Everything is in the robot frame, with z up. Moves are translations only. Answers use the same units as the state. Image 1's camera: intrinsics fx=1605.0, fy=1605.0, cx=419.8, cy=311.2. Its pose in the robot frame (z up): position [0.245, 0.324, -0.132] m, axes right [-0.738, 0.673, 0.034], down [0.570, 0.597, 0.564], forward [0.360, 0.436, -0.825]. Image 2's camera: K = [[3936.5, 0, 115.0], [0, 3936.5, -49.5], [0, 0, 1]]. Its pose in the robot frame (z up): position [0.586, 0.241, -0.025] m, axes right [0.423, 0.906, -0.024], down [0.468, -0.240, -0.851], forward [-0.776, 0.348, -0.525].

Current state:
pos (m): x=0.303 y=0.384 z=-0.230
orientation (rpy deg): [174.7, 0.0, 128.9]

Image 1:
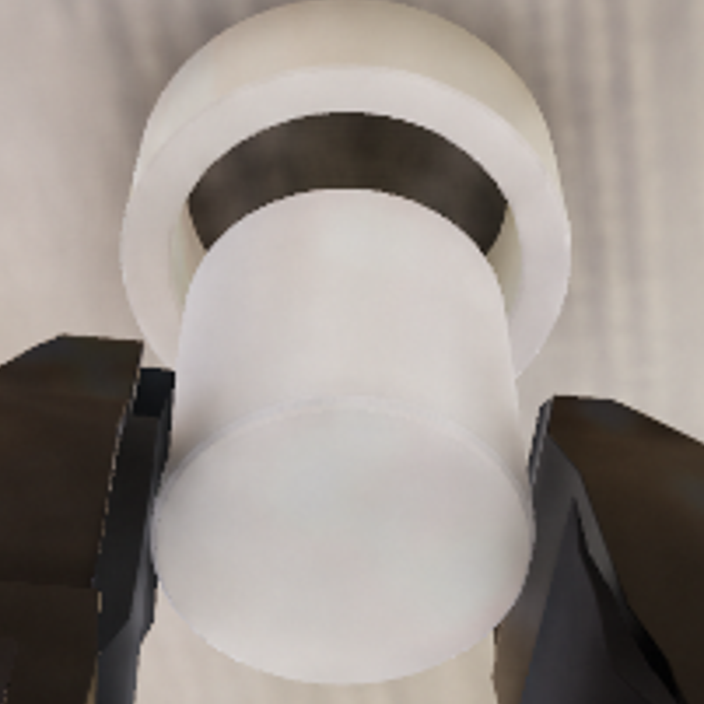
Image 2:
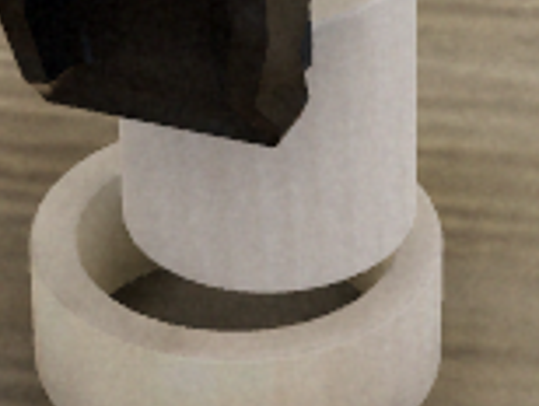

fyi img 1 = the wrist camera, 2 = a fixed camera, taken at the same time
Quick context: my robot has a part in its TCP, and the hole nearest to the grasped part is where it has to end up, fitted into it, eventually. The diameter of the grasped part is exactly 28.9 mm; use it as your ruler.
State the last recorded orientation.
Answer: [174.7, 0.0, 128.9]
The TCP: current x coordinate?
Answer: 0.303 m
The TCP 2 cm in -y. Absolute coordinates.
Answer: x=0.303 y=0.364 z=-0.230
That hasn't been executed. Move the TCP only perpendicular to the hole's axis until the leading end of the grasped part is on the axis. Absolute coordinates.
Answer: x=0.300 y=0.382 z=-0.230
